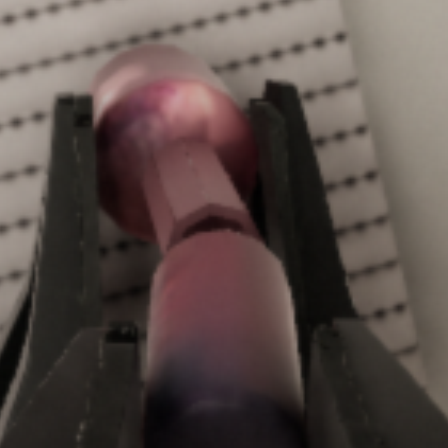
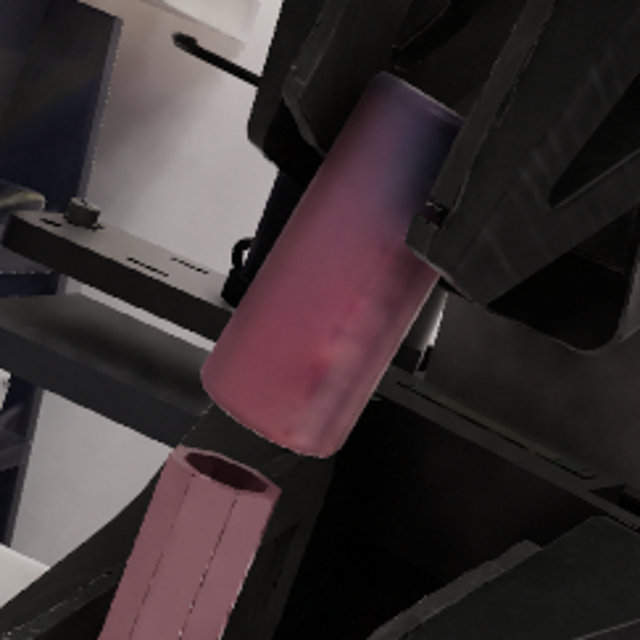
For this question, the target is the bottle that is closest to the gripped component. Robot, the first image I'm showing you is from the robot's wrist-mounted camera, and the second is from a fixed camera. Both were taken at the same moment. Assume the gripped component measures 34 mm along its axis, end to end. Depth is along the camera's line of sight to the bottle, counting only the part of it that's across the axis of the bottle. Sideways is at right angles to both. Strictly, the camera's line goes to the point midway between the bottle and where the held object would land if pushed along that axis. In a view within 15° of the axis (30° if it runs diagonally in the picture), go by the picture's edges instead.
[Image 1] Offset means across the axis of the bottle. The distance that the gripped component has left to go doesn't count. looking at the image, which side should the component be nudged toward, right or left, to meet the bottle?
right
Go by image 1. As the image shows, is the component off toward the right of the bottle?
No
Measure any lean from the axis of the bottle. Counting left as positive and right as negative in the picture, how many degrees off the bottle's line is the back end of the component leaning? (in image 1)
9°
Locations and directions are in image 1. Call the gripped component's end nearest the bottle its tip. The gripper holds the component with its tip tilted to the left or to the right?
The tip is tilted to the right.
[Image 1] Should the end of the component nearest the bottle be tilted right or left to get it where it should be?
left
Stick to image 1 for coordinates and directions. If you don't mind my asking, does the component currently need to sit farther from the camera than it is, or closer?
closer
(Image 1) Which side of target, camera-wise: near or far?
Far.
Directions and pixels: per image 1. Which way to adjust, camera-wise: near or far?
Near.
